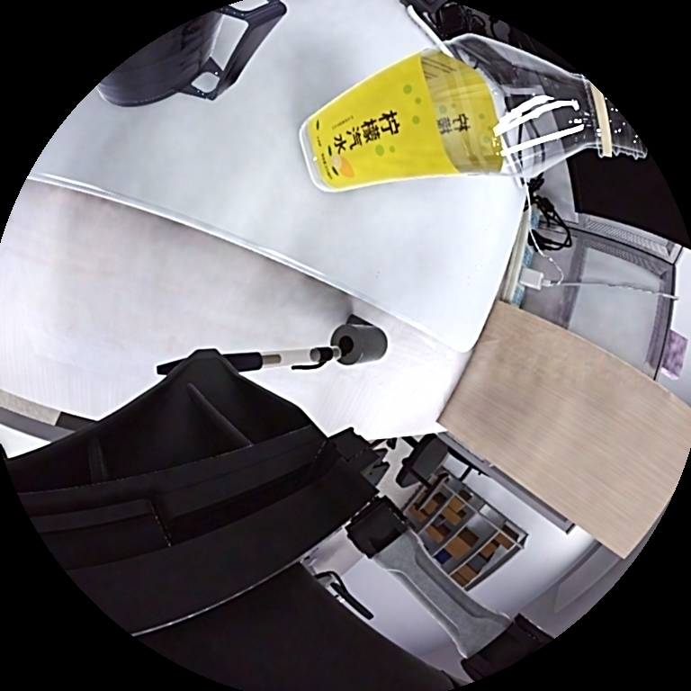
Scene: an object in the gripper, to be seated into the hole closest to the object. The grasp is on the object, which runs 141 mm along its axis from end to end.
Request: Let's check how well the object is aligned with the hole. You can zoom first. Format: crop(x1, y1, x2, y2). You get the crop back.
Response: crop(310, 310, 410, 410)
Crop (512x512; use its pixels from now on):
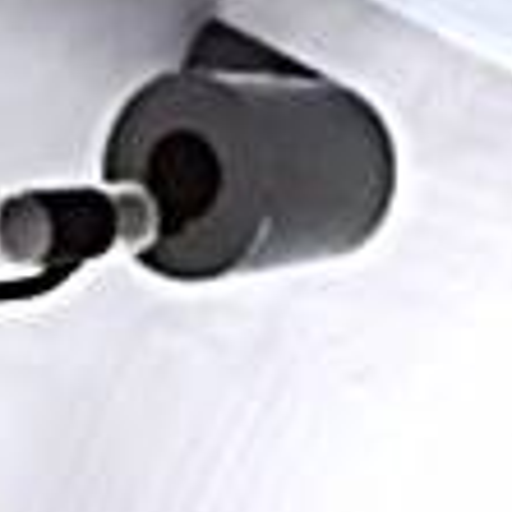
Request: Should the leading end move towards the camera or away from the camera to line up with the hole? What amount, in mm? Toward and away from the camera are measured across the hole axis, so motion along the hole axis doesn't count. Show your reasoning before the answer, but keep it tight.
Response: Leading end at [171, 214], hole at [181, 177]
Gap along the axis ≈ 0.5 mm
Pushed straight in, it lands at [173, 213]
Its miss has a component of 11.5 px away from the camera
Scale that way ≈ 5.05 px/mm
Offset = 11.5 / 5.05 = 2.3 mm
Final answer: Towards, 2.3 mm
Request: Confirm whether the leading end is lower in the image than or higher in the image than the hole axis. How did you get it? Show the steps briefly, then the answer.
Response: Leading end at [171, 214], hole at [181, 177]
Gap along the axis ≈ 0.5 mm
Pushed straight in, it lands at [173, 213]
Its miss has a component of 35.4 px down in the image
Scale that way ≈ 6.26 px/mm
Offset = 35.4 / 6.26 = 5.7 mm
Final answer: Lower
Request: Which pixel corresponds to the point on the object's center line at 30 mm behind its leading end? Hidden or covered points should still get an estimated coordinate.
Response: [42, 226]
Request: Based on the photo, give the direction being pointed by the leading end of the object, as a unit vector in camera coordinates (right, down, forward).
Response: [0.60, -0.04, 0.80]
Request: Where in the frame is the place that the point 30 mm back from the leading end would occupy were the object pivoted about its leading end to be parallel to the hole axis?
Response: [45, 225]
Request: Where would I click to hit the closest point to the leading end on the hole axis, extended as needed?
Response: [180, 177]
